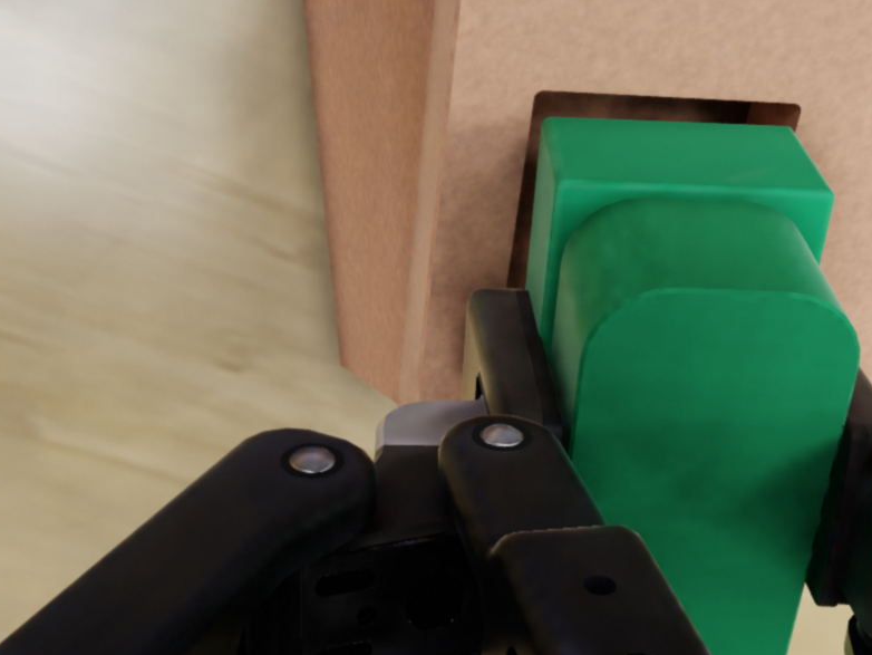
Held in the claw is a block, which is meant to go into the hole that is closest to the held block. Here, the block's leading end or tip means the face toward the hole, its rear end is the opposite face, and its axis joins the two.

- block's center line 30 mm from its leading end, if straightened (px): (681, 499)

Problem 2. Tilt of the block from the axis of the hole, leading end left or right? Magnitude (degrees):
0°
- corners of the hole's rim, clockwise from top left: (535, 89), (803, 104), (695, 483), (478, 476)

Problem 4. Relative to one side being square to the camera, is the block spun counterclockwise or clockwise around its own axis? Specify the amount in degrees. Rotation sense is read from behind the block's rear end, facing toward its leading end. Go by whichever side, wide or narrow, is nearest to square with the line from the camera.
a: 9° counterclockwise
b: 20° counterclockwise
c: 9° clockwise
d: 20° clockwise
d
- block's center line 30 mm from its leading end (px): (674, 477)

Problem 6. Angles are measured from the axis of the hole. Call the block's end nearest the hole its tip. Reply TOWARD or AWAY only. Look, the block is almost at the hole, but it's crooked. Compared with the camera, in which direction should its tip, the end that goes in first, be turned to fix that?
TOWARD

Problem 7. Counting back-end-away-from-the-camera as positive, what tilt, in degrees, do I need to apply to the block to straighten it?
7 degrees
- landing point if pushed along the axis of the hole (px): (630, 317)
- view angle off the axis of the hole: 39°
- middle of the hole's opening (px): (624, 308)
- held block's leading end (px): (636, 337)
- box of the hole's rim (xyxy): [478, 89, 803, 483]

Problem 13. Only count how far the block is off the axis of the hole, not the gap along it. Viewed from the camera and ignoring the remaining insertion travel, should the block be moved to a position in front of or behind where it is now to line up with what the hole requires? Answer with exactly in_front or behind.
in_front

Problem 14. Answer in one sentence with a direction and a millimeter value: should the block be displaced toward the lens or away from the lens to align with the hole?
It should be displaced 1.7 mm toward the lens.

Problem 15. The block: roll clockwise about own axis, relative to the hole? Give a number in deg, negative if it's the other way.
-2

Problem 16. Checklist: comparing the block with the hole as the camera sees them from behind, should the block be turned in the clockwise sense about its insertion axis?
Yes
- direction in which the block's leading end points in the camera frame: [0.01, -0.48, 0.88]
